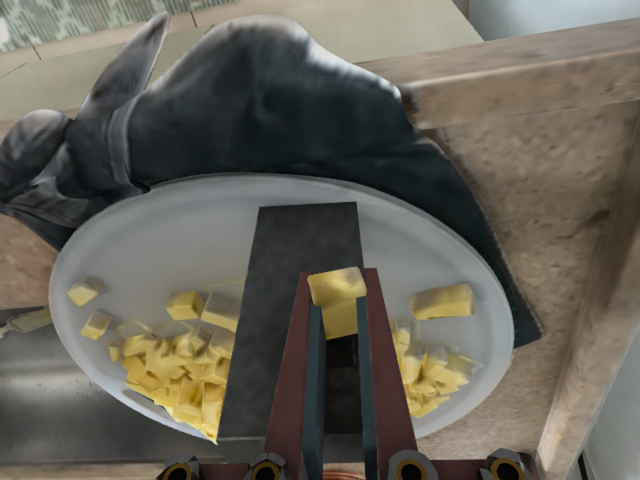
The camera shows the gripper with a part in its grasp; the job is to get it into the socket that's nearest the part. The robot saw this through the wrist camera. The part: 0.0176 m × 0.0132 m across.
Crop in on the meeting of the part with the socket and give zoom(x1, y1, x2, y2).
zoom(240, 230, 430, 420)
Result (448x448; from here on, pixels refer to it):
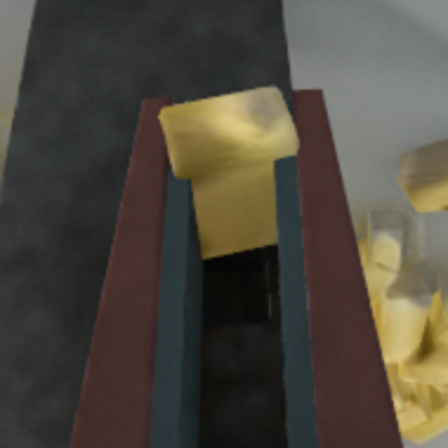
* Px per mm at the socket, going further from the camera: 5.6

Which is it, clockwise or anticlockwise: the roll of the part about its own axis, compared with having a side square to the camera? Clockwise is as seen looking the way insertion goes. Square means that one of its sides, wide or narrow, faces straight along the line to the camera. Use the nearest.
Anticlockwise
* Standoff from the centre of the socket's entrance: 7 mm
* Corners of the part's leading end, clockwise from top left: [167, 195], [278, 172], [304, 240], [185, 266]

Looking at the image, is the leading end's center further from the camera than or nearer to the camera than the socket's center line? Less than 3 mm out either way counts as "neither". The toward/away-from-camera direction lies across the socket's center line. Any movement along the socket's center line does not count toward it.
Further

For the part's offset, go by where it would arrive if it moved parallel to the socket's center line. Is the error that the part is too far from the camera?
Yes

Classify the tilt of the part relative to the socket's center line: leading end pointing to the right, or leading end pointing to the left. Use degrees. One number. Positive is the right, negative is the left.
0
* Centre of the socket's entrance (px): [194, 274]
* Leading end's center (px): [233, 217]

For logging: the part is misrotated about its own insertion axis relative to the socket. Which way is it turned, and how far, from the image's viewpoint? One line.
counterclockwise 12 degrees

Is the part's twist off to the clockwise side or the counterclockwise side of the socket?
counterclockwise
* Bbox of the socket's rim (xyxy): [119, 224, 272, 329]
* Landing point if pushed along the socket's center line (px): [235, 248]

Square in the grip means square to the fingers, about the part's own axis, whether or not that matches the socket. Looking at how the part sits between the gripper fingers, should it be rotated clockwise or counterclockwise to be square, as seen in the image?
Clockwise

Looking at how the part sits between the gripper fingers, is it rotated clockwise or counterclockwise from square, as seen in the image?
Counterclockwise
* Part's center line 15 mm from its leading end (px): [230, 149]
